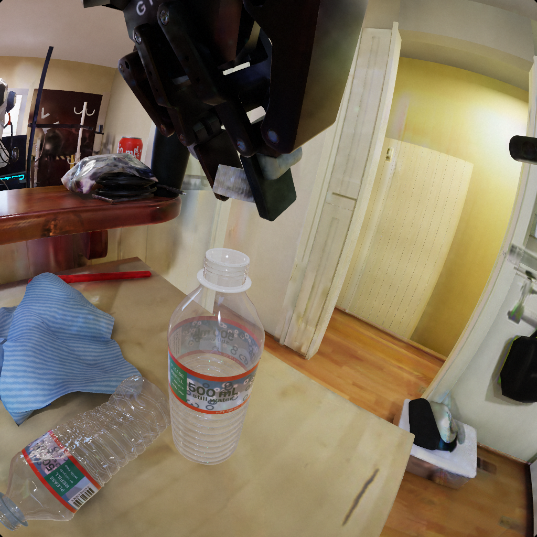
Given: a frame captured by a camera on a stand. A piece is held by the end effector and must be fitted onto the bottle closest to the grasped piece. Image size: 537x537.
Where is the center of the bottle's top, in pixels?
(227, 255)
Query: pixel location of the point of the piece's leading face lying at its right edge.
(267, 203)
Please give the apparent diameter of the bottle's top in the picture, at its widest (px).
44
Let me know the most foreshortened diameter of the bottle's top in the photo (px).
16
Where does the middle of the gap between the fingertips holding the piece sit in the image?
(254, 199)
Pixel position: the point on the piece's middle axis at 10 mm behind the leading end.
(244, 178)
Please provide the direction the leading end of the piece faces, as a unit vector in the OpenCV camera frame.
[-0.26, 0.90, 0.34]
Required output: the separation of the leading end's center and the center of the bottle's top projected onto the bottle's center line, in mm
33
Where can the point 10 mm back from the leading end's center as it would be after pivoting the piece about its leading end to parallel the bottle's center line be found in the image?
(243, 178)
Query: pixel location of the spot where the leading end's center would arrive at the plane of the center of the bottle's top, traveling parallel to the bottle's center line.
(229, 254)
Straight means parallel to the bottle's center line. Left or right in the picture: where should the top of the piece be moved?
Left
